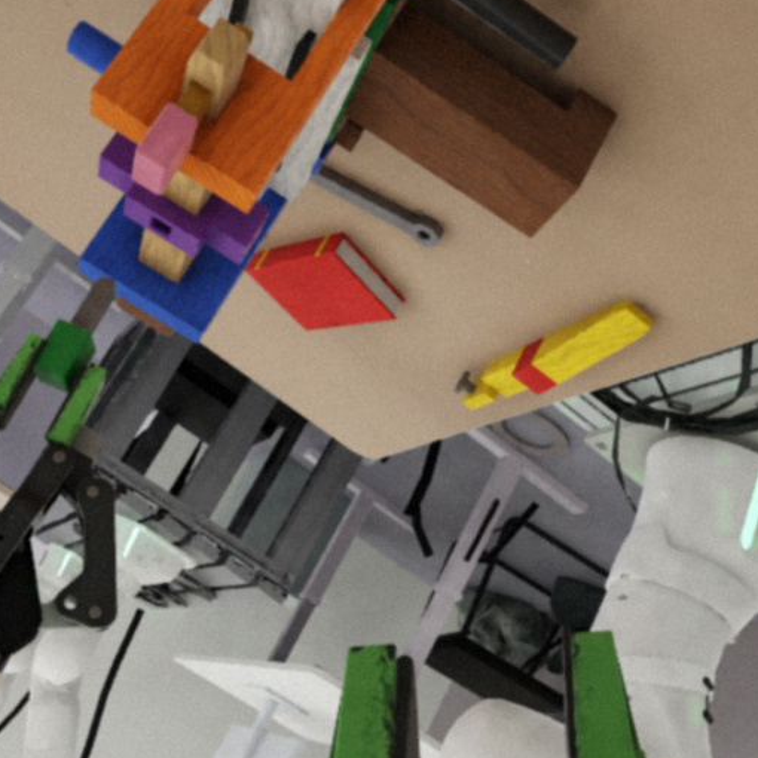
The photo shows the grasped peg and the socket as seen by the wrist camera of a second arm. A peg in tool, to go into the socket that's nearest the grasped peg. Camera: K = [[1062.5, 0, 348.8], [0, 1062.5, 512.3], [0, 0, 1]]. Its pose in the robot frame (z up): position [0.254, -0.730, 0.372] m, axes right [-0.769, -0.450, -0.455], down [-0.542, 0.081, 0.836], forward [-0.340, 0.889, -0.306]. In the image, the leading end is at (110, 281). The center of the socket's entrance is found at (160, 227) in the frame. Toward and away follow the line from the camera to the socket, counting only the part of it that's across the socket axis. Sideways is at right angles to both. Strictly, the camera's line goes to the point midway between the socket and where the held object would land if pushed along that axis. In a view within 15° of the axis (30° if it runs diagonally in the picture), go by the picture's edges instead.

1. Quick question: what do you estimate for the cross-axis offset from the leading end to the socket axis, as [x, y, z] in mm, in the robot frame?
[-4.6, -4.2, 0.0]
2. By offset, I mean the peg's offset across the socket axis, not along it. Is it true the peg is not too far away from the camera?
No
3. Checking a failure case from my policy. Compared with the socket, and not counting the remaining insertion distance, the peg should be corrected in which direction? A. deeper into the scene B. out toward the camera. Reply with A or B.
B
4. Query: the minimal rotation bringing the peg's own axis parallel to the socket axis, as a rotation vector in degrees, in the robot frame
[-4, 2, 0]
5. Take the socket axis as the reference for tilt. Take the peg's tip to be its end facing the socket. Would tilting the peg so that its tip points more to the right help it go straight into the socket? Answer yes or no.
yes
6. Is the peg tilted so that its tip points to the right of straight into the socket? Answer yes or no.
no
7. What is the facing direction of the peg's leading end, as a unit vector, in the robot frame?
[0.04, 0.07, -1.00]
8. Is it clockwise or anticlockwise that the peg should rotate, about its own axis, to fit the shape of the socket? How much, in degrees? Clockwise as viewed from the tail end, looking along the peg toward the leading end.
Can't tell exactly from this view: probably between 23° clockwise and 13° anticlockwise. A closer look or another angle would help.
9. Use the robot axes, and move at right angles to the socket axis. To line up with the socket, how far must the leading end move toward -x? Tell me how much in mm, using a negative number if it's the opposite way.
4.6
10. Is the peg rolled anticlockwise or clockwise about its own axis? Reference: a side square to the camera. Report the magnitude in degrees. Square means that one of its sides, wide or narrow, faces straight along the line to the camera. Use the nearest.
Hard to tell from this view: probably between 1° clockwise and 35° anticlockwise. A closer look or another angle would help.
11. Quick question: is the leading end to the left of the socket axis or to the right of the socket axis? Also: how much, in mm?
left, 4.8 mm
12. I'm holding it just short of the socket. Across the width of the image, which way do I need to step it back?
To the right.
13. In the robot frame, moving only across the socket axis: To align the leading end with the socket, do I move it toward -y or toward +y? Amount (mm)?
-y, 4.2 mm
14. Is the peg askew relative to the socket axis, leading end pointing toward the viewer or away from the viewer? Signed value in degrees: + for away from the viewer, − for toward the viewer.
4
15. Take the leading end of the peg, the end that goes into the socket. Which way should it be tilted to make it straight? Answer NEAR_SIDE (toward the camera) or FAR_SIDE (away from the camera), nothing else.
NEAR_SIDE
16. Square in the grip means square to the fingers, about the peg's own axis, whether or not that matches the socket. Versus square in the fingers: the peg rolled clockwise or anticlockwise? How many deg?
Unclear from this view: somewhere between 3° clockwise and 33° anticlockwise. A closer look or another angle would help.
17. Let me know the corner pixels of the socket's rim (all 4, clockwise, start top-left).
(152, 216), (171, 228), (169, 238), (150, 226)
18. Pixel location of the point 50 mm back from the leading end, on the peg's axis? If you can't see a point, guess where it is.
(52, 375)
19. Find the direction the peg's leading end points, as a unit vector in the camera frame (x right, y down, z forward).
[0.39, -0.85, 0.35]
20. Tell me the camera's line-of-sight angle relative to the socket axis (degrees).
65°
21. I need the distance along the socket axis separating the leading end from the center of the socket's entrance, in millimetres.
32.4 mm
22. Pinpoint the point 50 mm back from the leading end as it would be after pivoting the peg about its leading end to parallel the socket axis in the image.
(46, 374)
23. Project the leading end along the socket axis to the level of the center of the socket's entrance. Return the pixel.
(149, 223)
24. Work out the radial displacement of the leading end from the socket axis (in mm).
6.2 mm
